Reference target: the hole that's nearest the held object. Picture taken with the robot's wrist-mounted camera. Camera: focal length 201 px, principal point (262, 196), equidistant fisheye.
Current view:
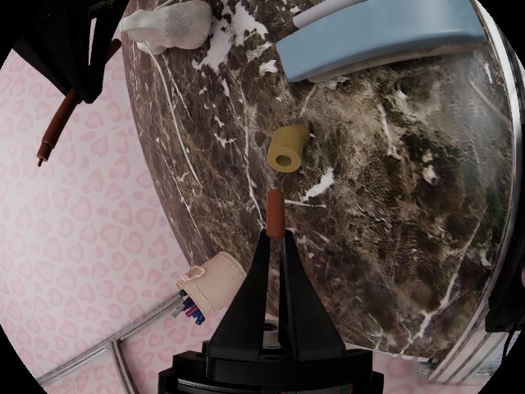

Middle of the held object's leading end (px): (275, 192)
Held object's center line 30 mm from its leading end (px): (275, 235)
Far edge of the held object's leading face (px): (274, 196)
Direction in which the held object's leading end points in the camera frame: [0.02, -0.88, 0.47]
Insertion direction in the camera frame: [0.22, -0.81, 0.55]
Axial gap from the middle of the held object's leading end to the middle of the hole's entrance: 35 mm
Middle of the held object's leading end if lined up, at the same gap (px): (275, 196)
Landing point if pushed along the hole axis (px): (283, 157)
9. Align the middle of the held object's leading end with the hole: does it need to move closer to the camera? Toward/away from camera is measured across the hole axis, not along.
No
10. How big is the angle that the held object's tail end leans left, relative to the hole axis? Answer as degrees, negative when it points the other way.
-12
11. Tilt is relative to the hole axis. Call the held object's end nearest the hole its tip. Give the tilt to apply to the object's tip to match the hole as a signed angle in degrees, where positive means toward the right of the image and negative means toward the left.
+12°
